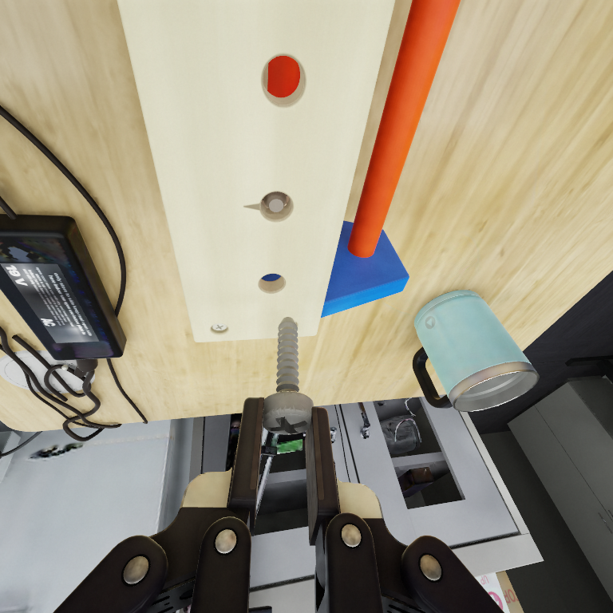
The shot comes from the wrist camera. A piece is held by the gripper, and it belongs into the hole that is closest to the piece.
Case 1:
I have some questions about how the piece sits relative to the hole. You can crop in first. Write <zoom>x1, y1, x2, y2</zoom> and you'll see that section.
<zoom>200, 260, 350, 410</zoom>
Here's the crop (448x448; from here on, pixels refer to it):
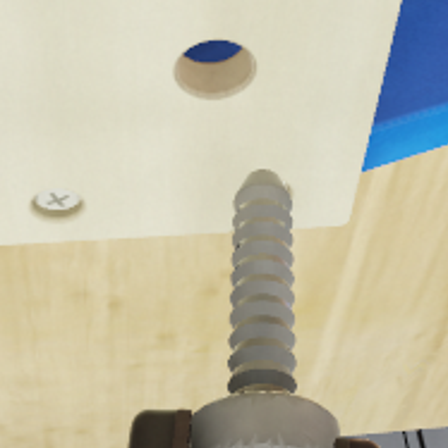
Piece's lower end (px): (262, 181)
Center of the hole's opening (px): (215, 70)
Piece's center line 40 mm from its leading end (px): (261, 417)
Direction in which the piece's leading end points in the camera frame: [-0.04, -0.72, 0.69]
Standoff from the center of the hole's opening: 16 mm
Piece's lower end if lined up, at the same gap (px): (224, 142)
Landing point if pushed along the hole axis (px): (251, 110)
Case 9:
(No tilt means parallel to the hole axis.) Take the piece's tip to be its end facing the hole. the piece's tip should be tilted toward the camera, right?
yes
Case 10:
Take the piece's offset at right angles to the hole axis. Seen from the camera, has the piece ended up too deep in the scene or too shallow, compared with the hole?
Too deep
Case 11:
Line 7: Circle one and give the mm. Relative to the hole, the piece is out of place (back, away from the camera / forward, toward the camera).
Back, away from the camera, 10 mm
